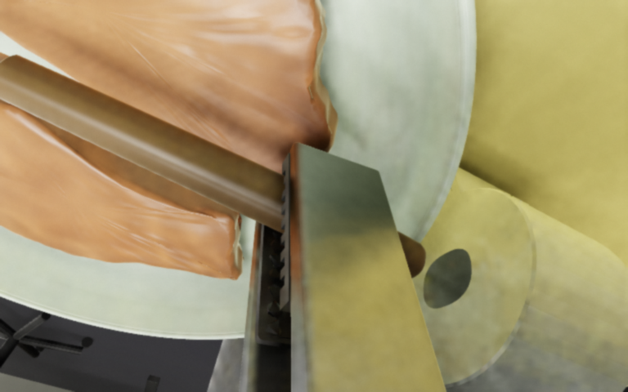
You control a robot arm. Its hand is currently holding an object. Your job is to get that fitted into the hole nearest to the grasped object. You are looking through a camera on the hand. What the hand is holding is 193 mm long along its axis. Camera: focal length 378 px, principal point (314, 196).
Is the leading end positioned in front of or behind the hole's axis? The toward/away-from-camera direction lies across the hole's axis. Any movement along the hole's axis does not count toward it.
behind
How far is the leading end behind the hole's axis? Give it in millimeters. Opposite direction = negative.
1.8
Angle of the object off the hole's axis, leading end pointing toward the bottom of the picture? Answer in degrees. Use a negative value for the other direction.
0
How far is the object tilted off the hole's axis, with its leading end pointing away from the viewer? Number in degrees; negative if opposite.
0
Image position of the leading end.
(416, 266)
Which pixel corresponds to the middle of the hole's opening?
(445, 278)
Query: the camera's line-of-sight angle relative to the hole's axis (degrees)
55 degrees
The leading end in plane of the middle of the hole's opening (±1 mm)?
no
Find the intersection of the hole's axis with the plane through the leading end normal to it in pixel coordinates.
(419, 266)
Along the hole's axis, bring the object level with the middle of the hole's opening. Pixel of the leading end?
(441, 277)
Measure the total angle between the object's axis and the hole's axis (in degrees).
1 degree
